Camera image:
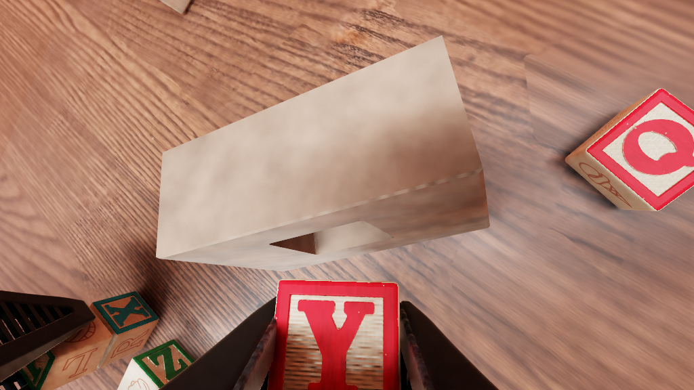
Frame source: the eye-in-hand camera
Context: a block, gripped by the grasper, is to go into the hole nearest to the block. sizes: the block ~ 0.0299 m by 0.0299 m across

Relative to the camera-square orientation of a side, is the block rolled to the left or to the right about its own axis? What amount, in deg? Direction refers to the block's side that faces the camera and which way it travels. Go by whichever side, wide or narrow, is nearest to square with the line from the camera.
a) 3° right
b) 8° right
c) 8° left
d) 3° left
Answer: c
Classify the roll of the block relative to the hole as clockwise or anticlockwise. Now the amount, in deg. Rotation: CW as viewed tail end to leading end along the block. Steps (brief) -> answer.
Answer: Across its leading end, its midline runs from (293, 282) to (398, 285)
Matched to the hole, that would run from (299, 283) to (396, 284)
So it's rolled about 17° clockwise
Answer: 17° clockwise
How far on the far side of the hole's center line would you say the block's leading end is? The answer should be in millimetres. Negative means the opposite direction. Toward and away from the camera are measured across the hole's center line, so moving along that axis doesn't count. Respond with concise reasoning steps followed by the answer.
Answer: Leading end at (344, 284), hole at (335, 240)
Gap along the axis ≈ 14.5 mm
Pushed straight in, it lands at (338, 234)
Its miss has a component of 6.1 px nearer to the camera
Scale that way ≈ 0.73 px/mm
Offset = 6.1 / 0.73 = 8.4 mm
Answer: -8.4
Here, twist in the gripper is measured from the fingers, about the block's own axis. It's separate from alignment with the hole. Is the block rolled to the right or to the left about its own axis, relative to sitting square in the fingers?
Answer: left
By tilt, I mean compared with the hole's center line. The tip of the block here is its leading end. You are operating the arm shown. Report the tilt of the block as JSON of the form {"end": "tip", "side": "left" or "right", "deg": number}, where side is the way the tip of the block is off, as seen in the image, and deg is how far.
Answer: {"end": "tip", "side": "right", "deg": 10}
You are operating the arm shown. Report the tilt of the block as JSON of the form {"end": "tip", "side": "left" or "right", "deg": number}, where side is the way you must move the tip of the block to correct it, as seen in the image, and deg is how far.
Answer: {"end": "tip", "side": "left", "deg": 10}
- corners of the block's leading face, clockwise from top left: (276, 277), (399, 281), (397, 288), (306, 286)
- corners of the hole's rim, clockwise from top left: (266, 244), (362, 220), (394, 237), (317, 254)
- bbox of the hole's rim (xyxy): [266, 220, 394, 254]
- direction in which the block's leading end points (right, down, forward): [0.04, -0.94, 0.33]
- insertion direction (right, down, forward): [-0.14, -0.93, 0.34]
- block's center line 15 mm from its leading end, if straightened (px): (352, 341)
